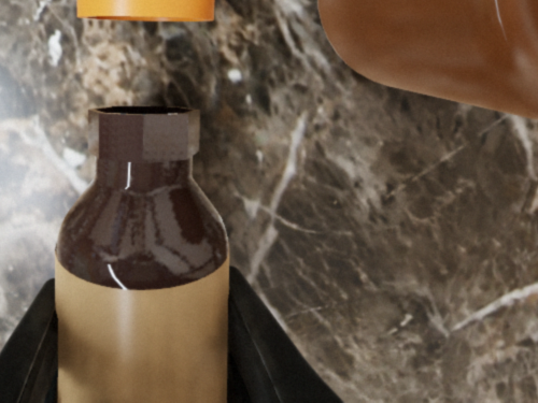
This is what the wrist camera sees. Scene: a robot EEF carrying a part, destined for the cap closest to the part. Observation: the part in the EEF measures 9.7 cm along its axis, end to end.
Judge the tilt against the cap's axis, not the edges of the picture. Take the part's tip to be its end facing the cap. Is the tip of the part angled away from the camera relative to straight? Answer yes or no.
yes
